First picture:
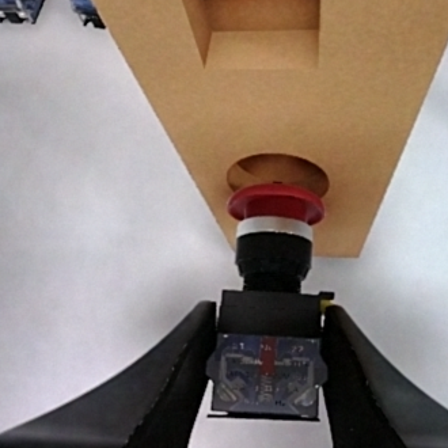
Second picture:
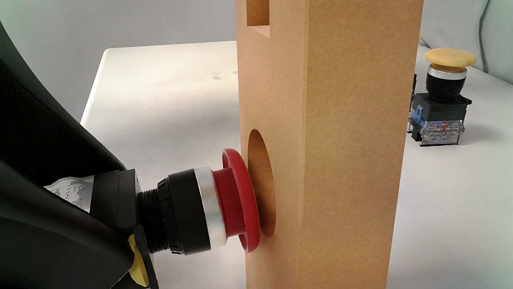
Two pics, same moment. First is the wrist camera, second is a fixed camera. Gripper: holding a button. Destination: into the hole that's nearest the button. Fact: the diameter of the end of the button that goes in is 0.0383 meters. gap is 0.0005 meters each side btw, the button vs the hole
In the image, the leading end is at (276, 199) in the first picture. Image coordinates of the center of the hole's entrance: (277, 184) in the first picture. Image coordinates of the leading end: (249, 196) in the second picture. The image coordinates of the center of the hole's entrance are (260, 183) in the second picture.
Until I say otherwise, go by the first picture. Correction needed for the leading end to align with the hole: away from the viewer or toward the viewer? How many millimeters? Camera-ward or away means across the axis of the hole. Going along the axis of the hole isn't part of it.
Toward, 5.2 mm
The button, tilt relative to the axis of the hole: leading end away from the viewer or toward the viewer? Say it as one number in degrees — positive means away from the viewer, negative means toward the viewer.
-5
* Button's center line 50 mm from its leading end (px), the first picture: (268, 331)
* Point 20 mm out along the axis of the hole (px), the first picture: (273, 232)
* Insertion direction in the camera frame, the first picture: [0.07, -0.93, 0.37]
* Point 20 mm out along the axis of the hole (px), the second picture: (204, 191)
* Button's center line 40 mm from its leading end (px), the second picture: (138, 223)
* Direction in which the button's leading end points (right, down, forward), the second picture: [0.96, -0.21, 0.19]
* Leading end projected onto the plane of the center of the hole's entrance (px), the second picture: (260, 195)
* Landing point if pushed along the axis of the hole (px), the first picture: (277, 191)
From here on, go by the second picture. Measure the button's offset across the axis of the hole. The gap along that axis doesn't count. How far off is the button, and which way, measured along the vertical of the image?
4.2 mm toward the bottom
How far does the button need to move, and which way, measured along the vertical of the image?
4.2 mm toward the top
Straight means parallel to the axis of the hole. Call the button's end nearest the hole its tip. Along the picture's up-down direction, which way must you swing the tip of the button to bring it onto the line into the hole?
Downward
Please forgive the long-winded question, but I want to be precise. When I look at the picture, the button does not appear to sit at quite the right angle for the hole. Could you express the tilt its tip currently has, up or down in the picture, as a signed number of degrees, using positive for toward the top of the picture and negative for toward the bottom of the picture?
+5°
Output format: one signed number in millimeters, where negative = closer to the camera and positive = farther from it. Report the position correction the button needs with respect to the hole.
-3.0
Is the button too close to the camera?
No.
